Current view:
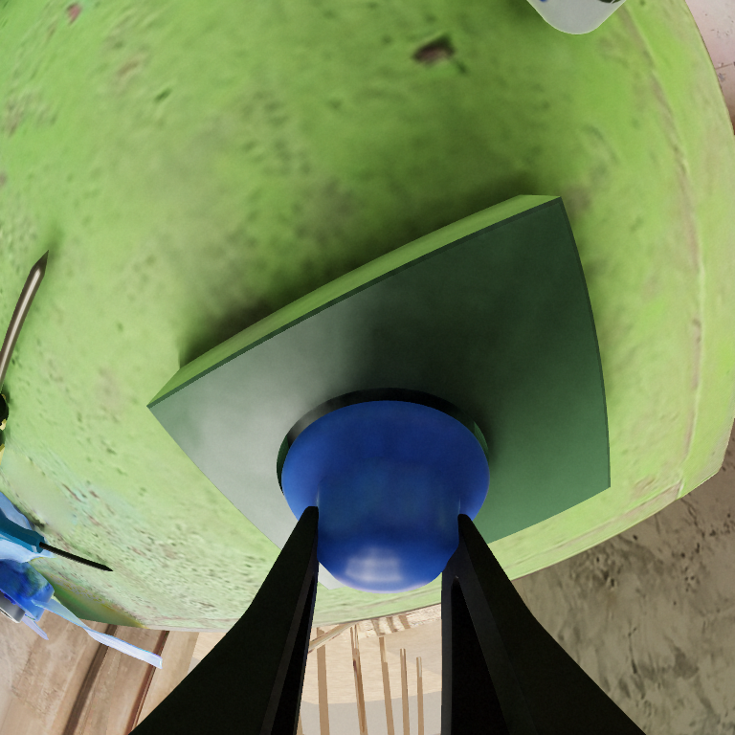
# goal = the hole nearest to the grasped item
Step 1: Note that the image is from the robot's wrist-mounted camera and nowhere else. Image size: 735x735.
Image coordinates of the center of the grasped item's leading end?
(385, 487)
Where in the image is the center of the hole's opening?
(383, 480)
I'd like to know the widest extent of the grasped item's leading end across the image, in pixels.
203 px
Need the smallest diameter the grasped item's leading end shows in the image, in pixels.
144 px
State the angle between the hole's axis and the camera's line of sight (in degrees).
45°
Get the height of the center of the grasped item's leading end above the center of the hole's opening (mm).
2.7 mm
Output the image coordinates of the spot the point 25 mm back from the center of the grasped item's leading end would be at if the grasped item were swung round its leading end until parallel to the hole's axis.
(390, 564)
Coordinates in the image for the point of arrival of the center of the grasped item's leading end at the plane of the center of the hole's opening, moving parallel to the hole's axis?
(385, 480)
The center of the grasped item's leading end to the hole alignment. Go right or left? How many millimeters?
left, 0.4 mm
